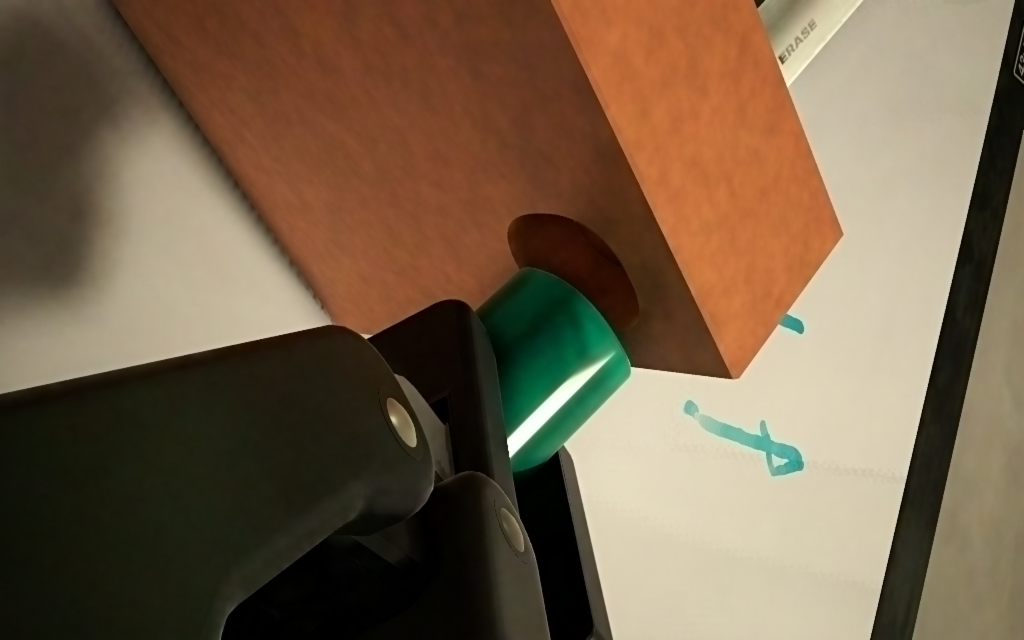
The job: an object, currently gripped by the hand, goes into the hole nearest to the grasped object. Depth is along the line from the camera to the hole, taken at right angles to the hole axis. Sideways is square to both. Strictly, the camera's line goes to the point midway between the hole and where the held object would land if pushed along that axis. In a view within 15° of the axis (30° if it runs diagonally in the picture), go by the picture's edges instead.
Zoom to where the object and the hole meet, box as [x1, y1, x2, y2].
[430, 130, 740, 440]
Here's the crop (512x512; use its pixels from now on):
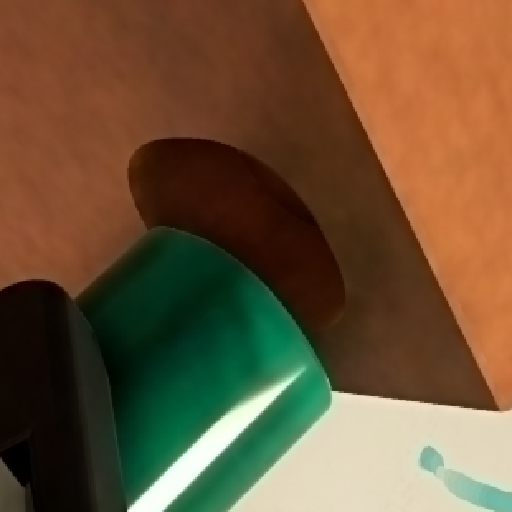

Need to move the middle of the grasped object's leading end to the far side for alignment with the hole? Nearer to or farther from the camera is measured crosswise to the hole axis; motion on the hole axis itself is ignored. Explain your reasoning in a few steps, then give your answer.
Leading end at (239, 317), hole at (234, 238)
Gap along the axis ≈ 3.9 mm
Pushed straight in, it lands at (268, 284)
Its miss has a component of 12.4 px to the far side
Scale that way ≈ 7.0 px/mm
Offset = 12.4 / 7.0 = 1.8 mm
Final answer: no

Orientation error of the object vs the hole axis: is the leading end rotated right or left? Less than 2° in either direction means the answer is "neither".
right

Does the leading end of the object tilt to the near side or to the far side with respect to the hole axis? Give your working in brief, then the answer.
Leading end at (239, 317)
10 mm back along its center line: (148, 405)
If it were straight, that would be at (163, 405)
The difference has a component of 13.4 px to the far side
At about 6.14 px/mm, that's 13.4 / 6.14 = 2.2 mm
Its back end leans asin(2.2 / 10) = 13° that way, so its leading end points to the near side
Final answer: near side

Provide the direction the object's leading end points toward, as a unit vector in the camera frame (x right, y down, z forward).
[0.70, -0.66, 0.28]

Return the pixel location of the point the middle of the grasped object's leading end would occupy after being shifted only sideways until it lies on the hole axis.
(204, 270)
